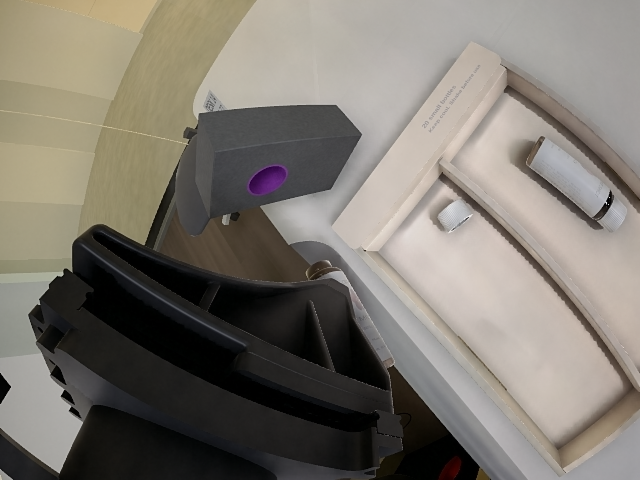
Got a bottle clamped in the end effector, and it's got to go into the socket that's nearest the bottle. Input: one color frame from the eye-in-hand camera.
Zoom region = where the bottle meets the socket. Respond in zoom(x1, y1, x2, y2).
zoom(150, 120, 350, 320)
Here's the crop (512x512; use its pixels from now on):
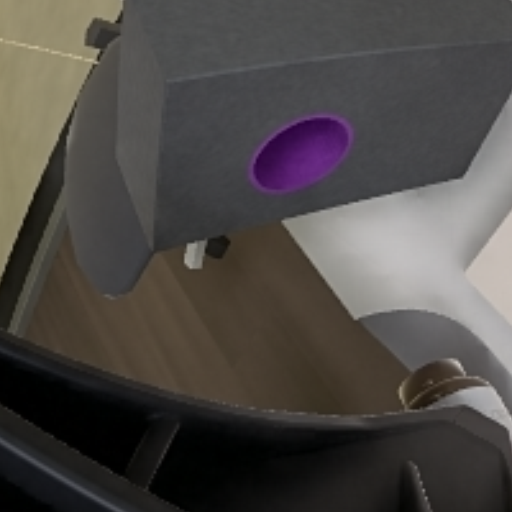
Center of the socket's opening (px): (301, 155)
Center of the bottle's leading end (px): (429, 380)
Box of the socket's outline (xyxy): [253, 118, 348, 189]
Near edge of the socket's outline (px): (286, 128)
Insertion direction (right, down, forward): [-0.49, -0.81, 0.32]
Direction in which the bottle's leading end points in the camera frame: [-0.43, -0.74, 0.51]
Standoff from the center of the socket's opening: 71.5 mm
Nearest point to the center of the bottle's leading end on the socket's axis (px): (429, 380)
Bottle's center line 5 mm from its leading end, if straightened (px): (440, 398)
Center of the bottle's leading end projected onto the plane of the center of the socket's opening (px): (302, 155)

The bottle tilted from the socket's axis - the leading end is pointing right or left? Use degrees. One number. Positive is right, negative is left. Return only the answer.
1

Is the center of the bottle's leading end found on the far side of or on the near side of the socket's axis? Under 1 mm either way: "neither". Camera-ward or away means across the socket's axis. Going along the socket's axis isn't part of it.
neither

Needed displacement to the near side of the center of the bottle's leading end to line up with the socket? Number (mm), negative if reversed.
0.0

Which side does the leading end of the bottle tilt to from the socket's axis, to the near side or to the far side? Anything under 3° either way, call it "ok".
Far side

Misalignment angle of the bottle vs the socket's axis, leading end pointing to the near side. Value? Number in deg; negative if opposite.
-12
